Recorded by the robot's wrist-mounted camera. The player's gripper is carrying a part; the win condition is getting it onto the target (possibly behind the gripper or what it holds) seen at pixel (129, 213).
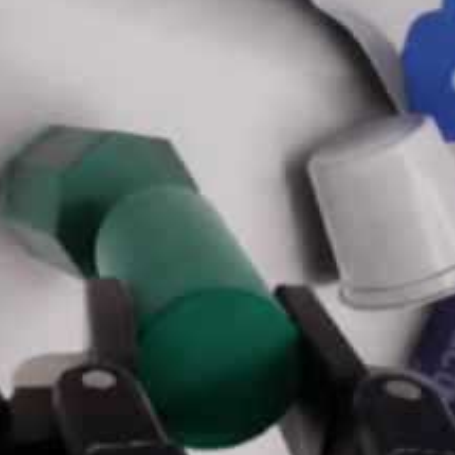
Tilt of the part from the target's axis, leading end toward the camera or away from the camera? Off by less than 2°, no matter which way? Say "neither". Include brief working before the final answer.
Leading end at (161, 248)
50 mm back along its center line: (201, 336)
If it were straight, that would be at (305, 294)
The difference has a component of 71.7 px toward the camera
At about 4.6 px/mm, that's 71.7 / 4.6 = 15.6 mm
Its back end leans asin(15.6 / 50) = 18° that way, so its leading end points away from the camera
Final answer: away
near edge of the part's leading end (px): (100, 224)
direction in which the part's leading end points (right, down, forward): [-0.03, -0.34, 0.94]
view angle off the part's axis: 20°
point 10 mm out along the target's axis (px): (150, 218)
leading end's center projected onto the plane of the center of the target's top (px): (122, 235)
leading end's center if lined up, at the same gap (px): (168, 223)
